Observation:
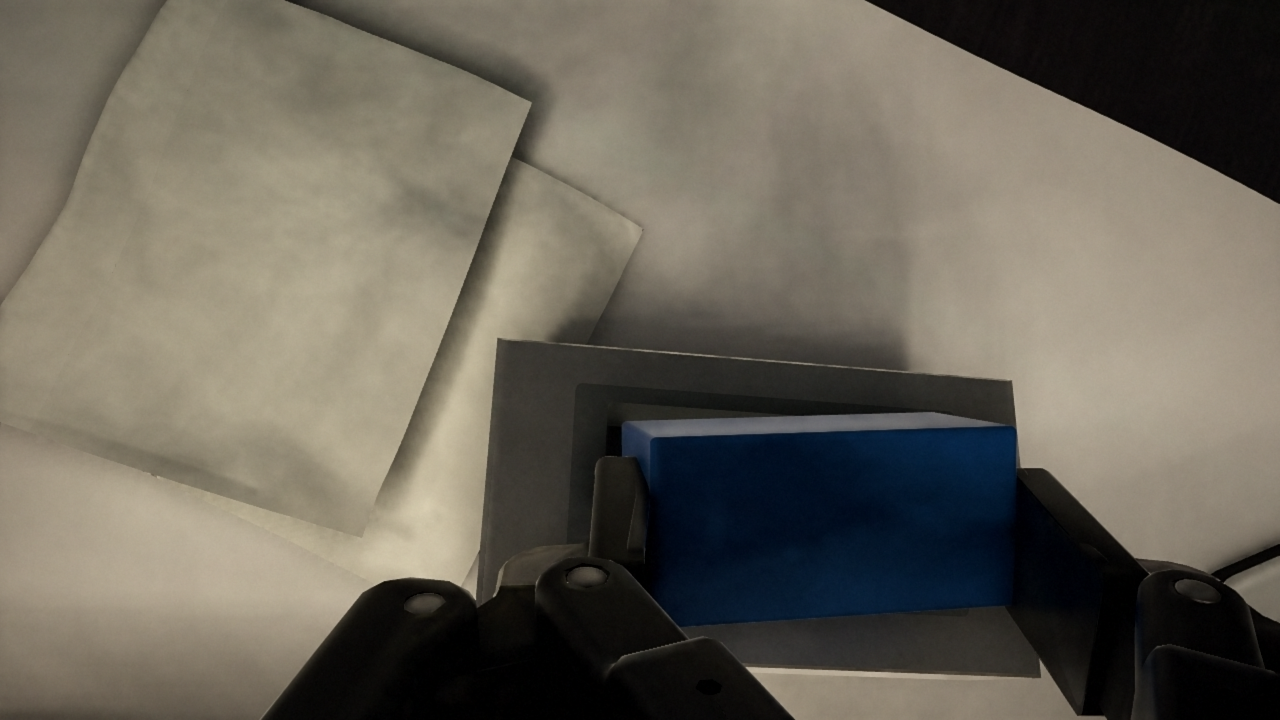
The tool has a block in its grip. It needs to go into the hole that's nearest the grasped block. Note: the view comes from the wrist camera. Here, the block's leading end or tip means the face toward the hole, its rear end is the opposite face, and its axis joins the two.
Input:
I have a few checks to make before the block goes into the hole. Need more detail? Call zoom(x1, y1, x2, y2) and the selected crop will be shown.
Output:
zoom(510, 30, 1200, 720)
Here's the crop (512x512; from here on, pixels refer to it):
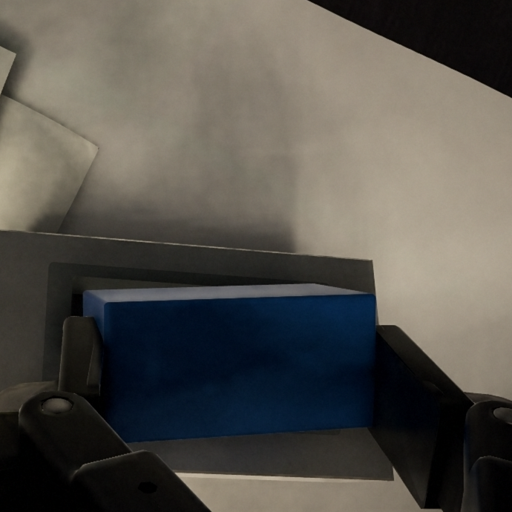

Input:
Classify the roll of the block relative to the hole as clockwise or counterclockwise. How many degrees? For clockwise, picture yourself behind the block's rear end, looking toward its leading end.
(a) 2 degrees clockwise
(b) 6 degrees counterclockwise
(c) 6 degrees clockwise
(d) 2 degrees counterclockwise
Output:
b

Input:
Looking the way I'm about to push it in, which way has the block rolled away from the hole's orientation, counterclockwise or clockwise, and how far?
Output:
Counterclockwise, 6°.

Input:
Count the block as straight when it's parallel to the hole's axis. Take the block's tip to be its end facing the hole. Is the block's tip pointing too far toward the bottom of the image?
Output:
No

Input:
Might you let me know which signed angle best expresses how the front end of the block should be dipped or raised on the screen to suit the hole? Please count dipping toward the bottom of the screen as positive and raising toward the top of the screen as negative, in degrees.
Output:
+21°

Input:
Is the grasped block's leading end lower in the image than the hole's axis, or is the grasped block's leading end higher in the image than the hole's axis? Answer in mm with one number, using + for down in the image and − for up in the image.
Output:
+1
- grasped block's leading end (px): (202, 345)
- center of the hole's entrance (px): (194, 348)
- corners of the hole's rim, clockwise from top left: (72, 275), (308, 293), (317, 421), (66, 408)
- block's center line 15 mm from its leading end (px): (223, 356)
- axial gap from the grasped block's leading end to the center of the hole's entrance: 7 mm
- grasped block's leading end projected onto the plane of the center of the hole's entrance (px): (194, 350)
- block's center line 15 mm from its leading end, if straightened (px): (221, 332)
